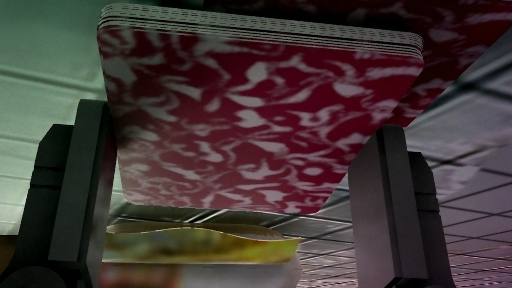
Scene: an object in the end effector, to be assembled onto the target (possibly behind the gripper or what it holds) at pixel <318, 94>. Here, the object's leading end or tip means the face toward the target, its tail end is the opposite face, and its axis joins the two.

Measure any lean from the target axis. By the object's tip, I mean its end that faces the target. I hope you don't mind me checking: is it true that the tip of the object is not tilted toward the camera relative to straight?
Yes

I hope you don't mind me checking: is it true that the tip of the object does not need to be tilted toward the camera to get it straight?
No

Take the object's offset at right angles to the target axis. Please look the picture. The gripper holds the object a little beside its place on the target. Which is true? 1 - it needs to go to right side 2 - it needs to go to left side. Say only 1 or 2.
1

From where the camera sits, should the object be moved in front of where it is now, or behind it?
in front

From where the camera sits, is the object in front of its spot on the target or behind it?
behind
